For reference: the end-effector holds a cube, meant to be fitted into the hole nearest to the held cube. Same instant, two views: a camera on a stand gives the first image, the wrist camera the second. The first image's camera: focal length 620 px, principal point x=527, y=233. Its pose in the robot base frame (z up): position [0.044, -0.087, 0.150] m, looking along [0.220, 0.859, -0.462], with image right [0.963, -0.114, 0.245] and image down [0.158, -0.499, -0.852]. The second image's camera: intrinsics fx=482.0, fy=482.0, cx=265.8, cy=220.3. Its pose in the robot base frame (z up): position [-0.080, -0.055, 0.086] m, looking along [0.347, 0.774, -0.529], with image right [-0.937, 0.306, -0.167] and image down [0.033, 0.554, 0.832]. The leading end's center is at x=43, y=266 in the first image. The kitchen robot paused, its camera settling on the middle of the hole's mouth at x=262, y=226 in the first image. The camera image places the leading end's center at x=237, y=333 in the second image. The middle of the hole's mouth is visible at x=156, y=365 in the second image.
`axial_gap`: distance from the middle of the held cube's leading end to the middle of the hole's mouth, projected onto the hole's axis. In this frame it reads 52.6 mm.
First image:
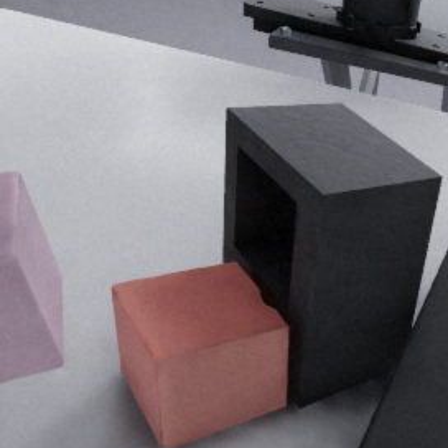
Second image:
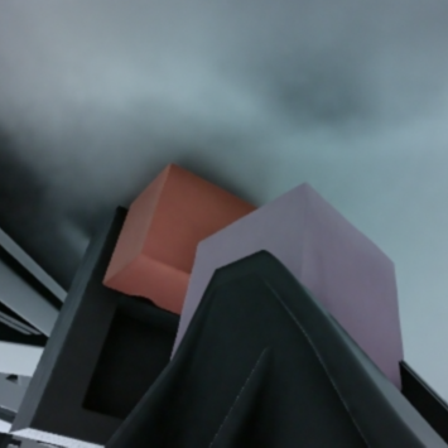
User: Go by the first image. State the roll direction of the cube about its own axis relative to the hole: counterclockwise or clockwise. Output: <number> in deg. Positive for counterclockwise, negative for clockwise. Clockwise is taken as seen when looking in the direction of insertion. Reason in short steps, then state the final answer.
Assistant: Across its leading end, its midline runs from x=18, y=208 to x=64, y=318
Matched to the hole, that would run from x=18, y=206 to x=64, y=319
So it's rolled about 3° clockwise
So: -3

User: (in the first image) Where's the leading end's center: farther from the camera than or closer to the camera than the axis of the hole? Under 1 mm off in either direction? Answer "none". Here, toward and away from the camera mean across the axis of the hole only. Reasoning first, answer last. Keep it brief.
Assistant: The first image: leading end at x=43, y=266, hole at x=262, y=226
The second image: leading end at x=237, y=333, hole at x=156, y=365
Let g be the gap along the axis, d the offset away from the first image's camera, and s the offset downward in the first image
s ≈ 0.3 mm
In the first image it looks 48.5 mm out along the axis: 0.93 g + 0.38 d = 48.5
In the second image it looks 19.9 mm out along the axis: 0.39 g + 0.92 d + 0.04 s = 19.9
Solving: g = 52.4 mm, d = -0.6 mm
So: none

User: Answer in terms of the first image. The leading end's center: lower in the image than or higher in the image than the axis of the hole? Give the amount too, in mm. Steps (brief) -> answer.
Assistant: Leading end at x=43, y=266, hole at x=262, y=226
Gap along the axis ≈ 52.6 mm
Pushed straight in, it lands at x=263, y=227
Its miss has a component of 0.9 px down in the image
Scale that way ≈ 3.41 px/mm
Offset = 0.9 / 3.41 = 0.3 mm
So: 0.3 mm lower

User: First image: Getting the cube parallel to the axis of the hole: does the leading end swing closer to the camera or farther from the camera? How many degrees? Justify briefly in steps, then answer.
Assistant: If it were straight, the cube would be seen about 83° from end-on
It's seen about 99° from end-on
Its back end leans 99 - 83 = 16° farther from the camera, so its leading end points closer to the camera
So: 16 degrees farther
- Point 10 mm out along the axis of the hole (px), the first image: x=227, y=232
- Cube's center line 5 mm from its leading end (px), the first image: x=16, y=272
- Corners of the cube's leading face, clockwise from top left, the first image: x=20, y=168, x=63, y=275, x=66, y=367, x=16, y=255
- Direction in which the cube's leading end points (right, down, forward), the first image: [0.85, -0.21, 0.48]
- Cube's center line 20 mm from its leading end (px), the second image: x=302, y=308
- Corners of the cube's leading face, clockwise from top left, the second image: x=196, y=242, x=289, y=305, x=280, y=428, x=165, y=373
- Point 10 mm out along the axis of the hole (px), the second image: x=169, y=360
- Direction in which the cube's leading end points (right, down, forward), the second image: [-0.73, 0.40, 0.55]
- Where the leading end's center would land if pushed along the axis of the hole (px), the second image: x=155, y=365
